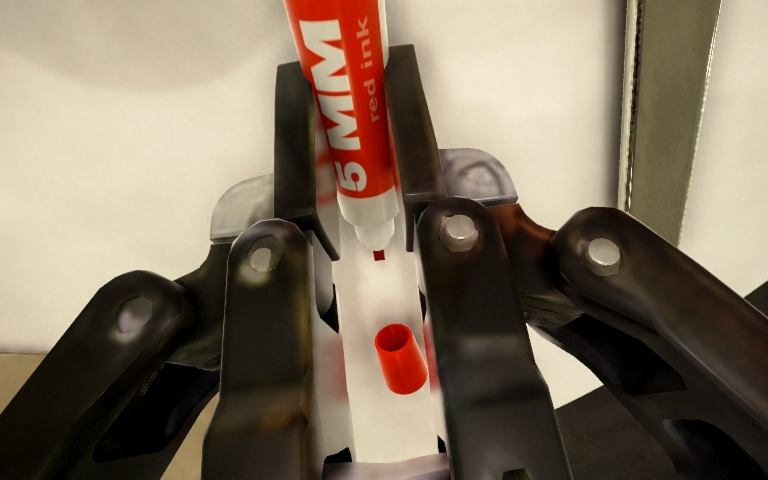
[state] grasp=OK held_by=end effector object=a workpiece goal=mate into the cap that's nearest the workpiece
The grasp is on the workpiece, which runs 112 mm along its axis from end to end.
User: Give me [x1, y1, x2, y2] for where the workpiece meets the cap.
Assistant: [230, 140, 490, 400]
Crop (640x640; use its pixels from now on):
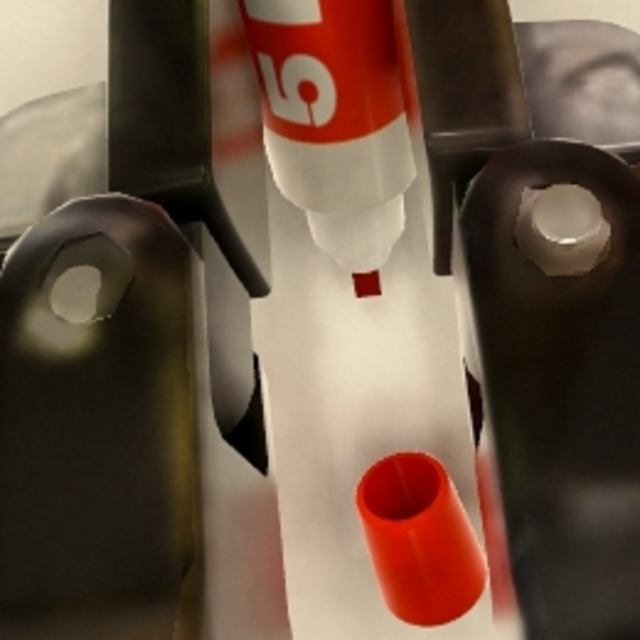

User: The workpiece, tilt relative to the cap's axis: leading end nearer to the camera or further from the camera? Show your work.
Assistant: If it were straight, the workpiece would be seen about 54° from end-on
It's seen about 40° from end-on
Its back end leans 54 - 40 = 14° nearer to the camera, so its leading end points further from the camera
Answer: Further

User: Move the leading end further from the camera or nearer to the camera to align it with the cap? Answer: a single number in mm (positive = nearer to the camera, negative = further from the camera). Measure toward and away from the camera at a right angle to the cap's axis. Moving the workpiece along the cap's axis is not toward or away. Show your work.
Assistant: Leading end at (368, 287), cap at (401, 487)
Gap along the axis ≈ 39.6 mm
Pushed straight in, it lands at (434, 488)
Its miss has a component of 11.4 px nearer to the camera
Scale that way ≈ 5.13 px/mm
Offset = 11.4 / 5.13 = 2.2 mm
Answer: -2.2

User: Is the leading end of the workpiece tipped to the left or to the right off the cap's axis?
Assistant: Left

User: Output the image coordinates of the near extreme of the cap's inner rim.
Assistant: (411, 517)

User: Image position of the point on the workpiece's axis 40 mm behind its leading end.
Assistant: (320, 18)

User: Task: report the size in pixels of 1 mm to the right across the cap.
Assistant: 6.6

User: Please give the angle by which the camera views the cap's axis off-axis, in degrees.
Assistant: 41 degrees

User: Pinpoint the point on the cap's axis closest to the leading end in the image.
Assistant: (330, 289)
